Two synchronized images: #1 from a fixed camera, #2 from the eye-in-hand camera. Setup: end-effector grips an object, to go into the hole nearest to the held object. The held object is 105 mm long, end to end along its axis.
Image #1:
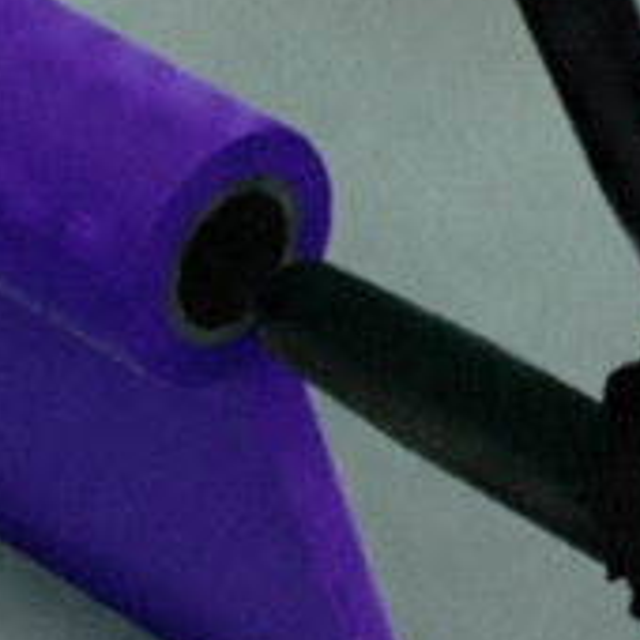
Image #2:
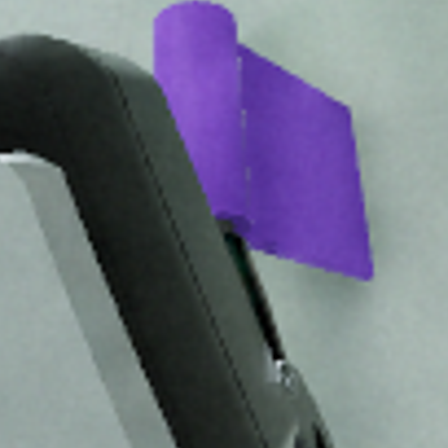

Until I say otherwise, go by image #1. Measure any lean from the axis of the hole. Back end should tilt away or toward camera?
toward
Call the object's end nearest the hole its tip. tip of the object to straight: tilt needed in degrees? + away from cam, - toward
+13.8°
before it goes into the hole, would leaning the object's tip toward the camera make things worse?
yes
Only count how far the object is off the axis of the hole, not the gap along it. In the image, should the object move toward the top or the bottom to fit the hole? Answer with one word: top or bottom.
top
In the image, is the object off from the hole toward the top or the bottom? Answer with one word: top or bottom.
bottom
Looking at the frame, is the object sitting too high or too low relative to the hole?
Too low
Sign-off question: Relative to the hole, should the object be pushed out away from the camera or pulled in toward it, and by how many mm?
In toward the camera, 5 mm
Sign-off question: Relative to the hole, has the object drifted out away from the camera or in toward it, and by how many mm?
Out away from the camera, 5 mm
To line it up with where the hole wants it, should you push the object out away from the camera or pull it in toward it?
Pull in
